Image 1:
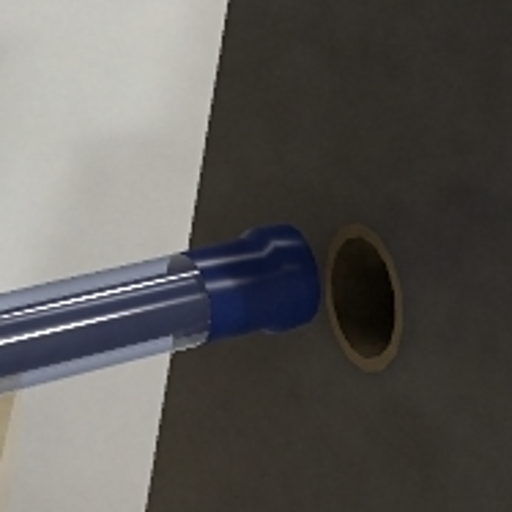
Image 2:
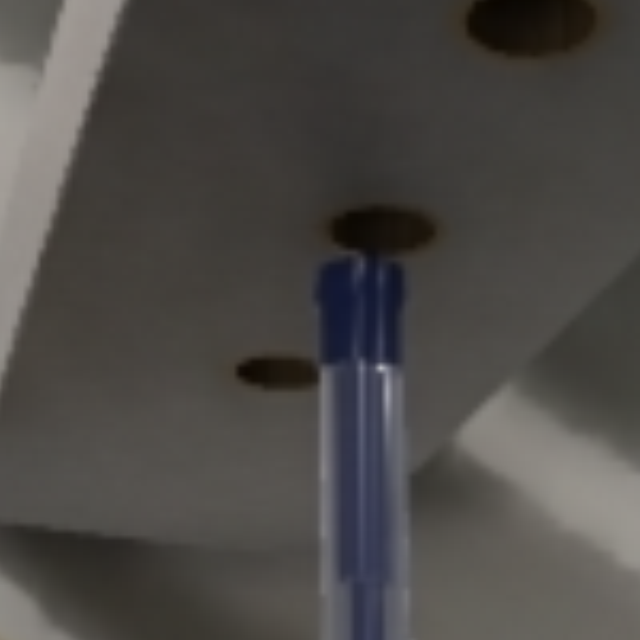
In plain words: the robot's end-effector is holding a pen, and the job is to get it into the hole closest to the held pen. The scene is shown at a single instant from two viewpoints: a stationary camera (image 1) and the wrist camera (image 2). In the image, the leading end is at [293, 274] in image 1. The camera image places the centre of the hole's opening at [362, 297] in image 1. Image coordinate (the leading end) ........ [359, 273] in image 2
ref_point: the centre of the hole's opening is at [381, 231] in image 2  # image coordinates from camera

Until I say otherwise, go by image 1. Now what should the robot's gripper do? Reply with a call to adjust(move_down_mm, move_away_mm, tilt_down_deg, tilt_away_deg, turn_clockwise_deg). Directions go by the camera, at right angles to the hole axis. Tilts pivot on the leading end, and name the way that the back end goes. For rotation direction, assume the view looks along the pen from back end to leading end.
adjust(2.9, -1.1, -5, 0, 0)
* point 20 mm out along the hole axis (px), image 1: [148, 331]
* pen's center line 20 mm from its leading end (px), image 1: [75, 326]
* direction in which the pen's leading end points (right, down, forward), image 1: [0.83, -0.21, 0.52]
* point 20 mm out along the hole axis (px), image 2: [380, 422]
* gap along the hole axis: 5.7 mm
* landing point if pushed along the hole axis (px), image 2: [360, 220]
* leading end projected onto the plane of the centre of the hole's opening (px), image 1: [351, 265]
